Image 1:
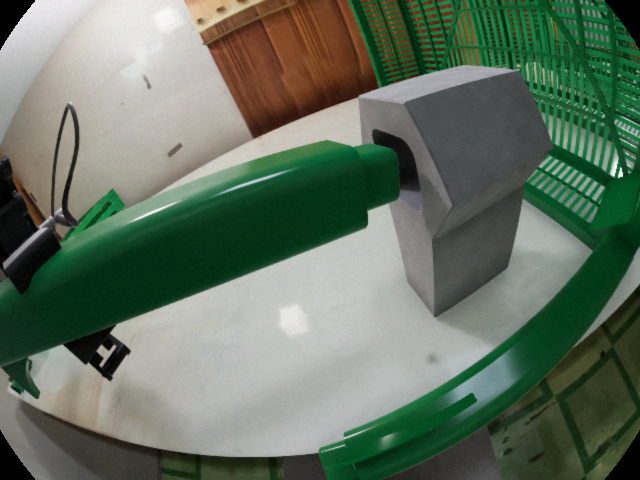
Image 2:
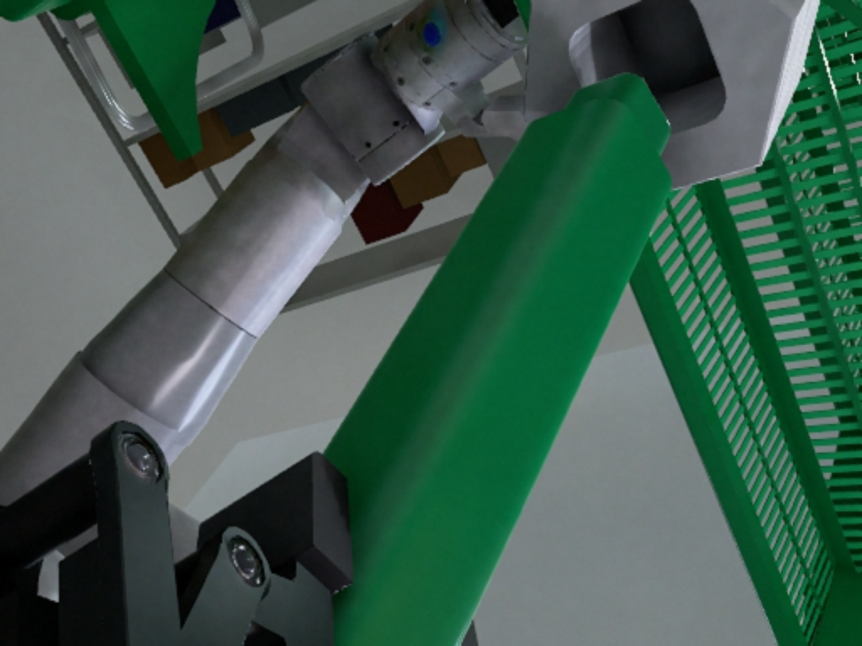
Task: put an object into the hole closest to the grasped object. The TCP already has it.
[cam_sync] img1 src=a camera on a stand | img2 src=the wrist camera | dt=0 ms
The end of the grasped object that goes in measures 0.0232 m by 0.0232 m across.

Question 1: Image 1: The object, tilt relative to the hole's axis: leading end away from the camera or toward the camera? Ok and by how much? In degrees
14° away
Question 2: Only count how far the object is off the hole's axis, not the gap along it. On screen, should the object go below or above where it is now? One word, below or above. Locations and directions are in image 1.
below
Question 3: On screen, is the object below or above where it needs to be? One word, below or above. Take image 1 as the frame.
above
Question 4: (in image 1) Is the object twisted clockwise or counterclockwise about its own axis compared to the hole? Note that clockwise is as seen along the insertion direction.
Counterclockwise
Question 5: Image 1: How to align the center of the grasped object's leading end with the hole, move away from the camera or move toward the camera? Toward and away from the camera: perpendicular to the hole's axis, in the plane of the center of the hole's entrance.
Away
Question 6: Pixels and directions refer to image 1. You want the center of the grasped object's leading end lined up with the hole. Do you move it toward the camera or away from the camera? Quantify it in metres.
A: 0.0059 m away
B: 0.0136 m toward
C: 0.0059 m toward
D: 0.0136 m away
A
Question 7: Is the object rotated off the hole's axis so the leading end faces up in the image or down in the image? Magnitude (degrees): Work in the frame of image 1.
7° down
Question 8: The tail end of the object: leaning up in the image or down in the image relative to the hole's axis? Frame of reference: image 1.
Up
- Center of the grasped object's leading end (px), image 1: (383, 170)
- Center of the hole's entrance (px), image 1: (396, 169)
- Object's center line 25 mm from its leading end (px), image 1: (307, 194)
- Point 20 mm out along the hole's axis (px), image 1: (343, 194)
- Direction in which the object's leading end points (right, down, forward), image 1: [0.90, -0.35, 0.26]
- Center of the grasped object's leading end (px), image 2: (621, 113)
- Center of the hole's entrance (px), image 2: (645, 74)
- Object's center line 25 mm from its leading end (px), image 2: (575, 198)
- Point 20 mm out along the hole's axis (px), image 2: (614, 111)
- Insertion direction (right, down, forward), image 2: [0.44, -0.53, 0.73]
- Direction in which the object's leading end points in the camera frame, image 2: [0.44, -0.73, 0.53]
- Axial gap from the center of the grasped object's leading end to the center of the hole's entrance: 0.0067 m
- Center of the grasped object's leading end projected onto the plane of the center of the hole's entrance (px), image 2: (631, 100)
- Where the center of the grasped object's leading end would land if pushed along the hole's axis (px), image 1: (401, 162)
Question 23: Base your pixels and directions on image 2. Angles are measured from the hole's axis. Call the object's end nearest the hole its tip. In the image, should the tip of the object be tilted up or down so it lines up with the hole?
down
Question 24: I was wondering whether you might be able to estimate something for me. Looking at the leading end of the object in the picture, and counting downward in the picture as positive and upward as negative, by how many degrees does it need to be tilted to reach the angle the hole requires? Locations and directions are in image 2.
+16°
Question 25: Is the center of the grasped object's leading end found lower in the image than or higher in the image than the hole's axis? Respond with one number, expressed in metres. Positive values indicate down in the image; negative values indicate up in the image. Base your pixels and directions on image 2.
+0.0058
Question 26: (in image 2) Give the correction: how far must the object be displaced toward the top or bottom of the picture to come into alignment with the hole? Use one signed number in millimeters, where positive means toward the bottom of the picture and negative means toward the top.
-5.8 mm
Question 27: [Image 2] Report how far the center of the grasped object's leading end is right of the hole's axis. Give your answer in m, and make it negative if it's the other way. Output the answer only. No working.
-0.0019
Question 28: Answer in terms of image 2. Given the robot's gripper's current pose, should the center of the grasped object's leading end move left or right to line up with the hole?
Right
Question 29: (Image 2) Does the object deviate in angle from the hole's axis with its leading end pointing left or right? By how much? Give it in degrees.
1° right
